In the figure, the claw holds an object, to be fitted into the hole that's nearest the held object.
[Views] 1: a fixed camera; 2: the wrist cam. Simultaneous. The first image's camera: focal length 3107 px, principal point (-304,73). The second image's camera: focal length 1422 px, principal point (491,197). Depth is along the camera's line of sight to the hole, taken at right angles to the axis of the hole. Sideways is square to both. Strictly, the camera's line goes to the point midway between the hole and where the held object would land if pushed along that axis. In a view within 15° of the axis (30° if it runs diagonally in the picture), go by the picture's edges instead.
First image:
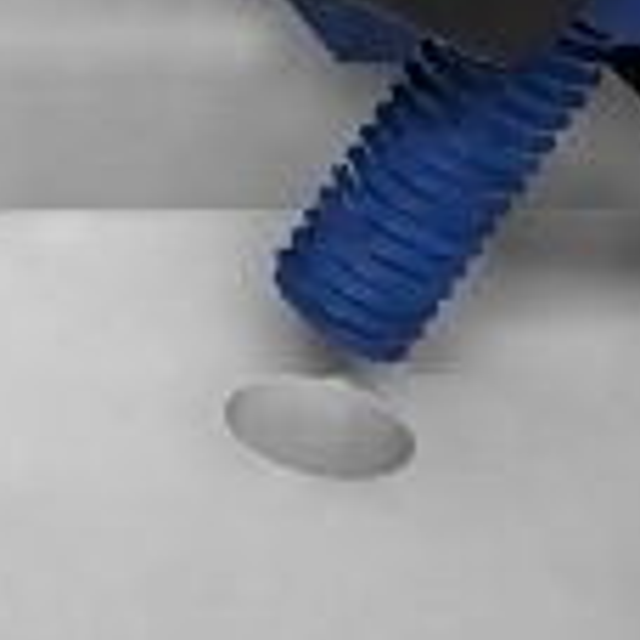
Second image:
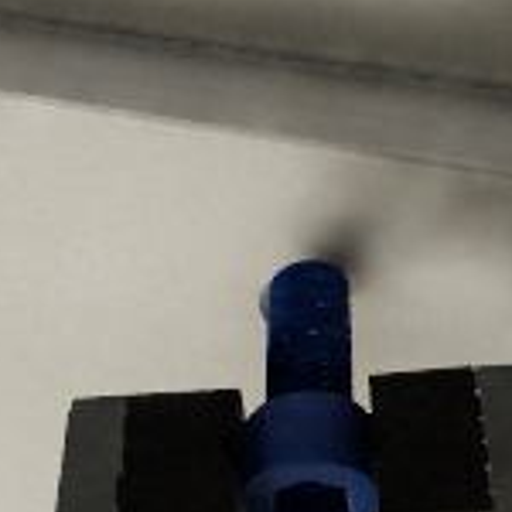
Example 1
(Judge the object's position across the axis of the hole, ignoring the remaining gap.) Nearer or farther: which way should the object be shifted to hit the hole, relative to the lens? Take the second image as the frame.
Farther

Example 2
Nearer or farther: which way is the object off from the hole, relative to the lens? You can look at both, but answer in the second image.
Nearer

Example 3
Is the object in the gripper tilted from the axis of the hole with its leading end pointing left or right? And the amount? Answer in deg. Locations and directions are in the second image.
21 degrees left

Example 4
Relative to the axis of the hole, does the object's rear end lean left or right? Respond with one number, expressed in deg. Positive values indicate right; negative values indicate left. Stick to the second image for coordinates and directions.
21
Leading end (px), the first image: (337,311)
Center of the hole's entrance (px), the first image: (320,424)
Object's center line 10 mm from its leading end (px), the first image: (447,151)
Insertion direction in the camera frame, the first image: [-0.10, 0.90, 0.42]
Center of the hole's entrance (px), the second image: (298,312)
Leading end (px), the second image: (309,286)
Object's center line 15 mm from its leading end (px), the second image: (309,394)
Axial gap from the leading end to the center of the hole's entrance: 2.6 mm
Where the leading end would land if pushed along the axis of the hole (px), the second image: (318,270)
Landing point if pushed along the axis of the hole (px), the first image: (327,356)
